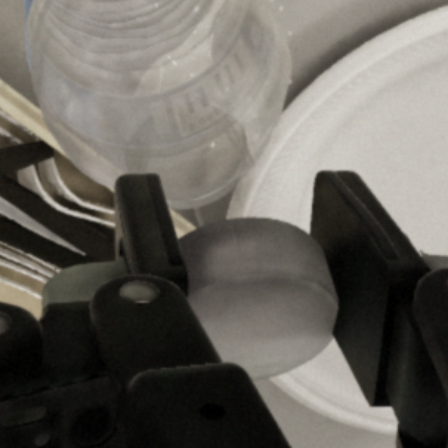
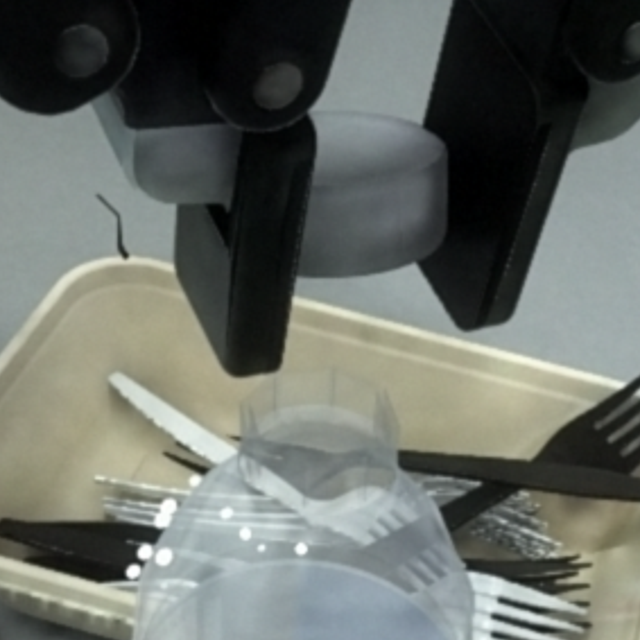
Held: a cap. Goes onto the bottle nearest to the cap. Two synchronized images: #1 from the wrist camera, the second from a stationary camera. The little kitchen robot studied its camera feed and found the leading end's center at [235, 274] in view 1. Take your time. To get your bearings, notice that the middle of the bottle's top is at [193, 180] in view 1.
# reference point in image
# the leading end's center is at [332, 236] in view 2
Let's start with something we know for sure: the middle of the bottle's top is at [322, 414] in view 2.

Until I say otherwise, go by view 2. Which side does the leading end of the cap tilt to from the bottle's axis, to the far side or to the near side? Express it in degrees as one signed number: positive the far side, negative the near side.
-12
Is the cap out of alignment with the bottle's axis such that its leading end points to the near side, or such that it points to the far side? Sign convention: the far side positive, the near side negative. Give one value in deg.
-12
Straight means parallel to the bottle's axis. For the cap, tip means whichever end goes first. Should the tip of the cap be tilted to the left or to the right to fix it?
The tip should be tilted to the left.
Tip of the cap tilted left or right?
Right
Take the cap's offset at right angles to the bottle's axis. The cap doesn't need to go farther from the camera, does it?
Yes, it does.
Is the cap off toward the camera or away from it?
toward
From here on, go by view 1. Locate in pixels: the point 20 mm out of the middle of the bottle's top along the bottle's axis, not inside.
[212, 240]
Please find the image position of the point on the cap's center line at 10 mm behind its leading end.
[246, 323]
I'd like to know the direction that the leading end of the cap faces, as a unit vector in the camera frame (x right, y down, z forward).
[-0.06, -0.70, 0.71]
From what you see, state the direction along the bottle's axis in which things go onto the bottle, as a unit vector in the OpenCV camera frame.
[-0.06, -0.51, 0.86]
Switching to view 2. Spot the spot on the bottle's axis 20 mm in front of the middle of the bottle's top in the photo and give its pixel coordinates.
[330, 305]
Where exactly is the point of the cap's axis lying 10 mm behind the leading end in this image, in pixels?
[329, 159]
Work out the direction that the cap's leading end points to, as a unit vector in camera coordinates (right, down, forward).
[0.00, 0.80, 0.60]
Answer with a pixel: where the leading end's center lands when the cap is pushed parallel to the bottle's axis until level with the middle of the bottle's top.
[319, 426]
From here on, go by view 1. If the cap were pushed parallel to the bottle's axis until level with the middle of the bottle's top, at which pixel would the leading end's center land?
[201, 170]
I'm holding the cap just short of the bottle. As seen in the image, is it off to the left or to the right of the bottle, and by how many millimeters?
To the right, 2.1 mm
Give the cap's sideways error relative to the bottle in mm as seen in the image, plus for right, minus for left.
+2.1 mm
